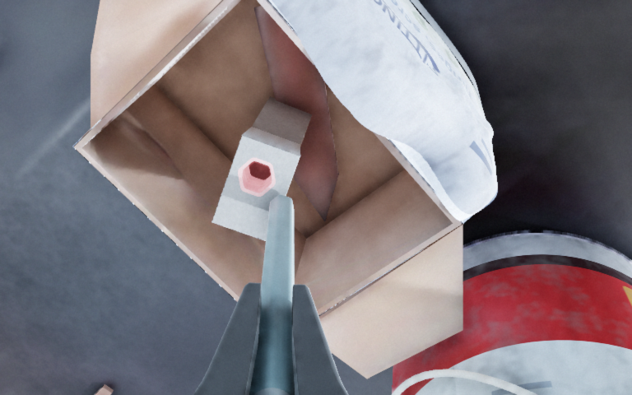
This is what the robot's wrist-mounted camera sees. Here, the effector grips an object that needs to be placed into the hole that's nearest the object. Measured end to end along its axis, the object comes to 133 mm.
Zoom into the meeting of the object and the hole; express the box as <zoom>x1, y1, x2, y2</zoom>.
<zoom>230, 130, 370, 270</zoom>
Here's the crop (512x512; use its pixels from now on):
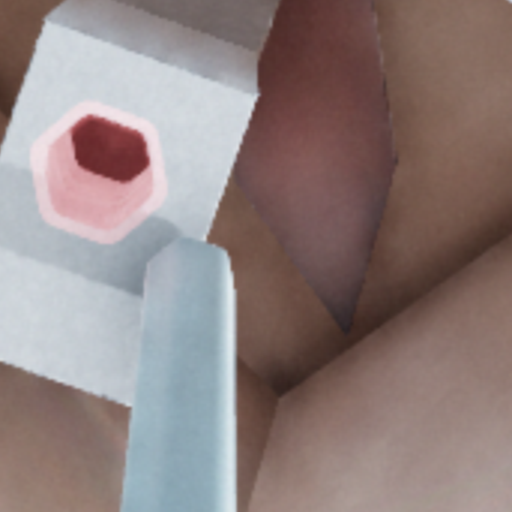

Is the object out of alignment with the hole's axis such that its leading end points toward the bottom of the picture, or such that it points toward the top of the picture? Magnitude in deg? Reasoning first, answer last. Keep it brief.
Leading end at (190, 277)
30 mm back along its center line: (184, 391)
If it were straight, that would be at (181, 342)
The difference has a component of 50.4 px toward the bottom of the picture
At about 11.68 px/mm, that's 50.4 / 11.68 = 4.3 mm
Its tail end leans asin(4.3 / 30) = 8° that way, so its leading end points toward the top of the picture
Answer: up, 8°

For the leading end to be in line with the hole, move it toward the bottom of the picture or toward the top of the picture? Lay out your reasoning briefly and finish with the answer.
Leading end at (190, 277), hole at (98, 172)
Gap along the axis ≈ 2.0 mm
Pushed straight in, it lands at (190, 273)
Its miss has a component of 101.2 px toward the bottom of the picture
Scale that way ≈ 10.25 px/mm
Offset = 101.2 / 10.25 = 9.9 mm
Answer: up

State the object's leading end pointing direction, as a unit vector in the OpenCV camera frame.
[-0.03, -0.31, 0.95]

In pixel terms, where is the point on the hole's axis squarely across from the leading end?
(97, 175)

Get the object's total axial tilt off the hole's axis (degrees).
8°
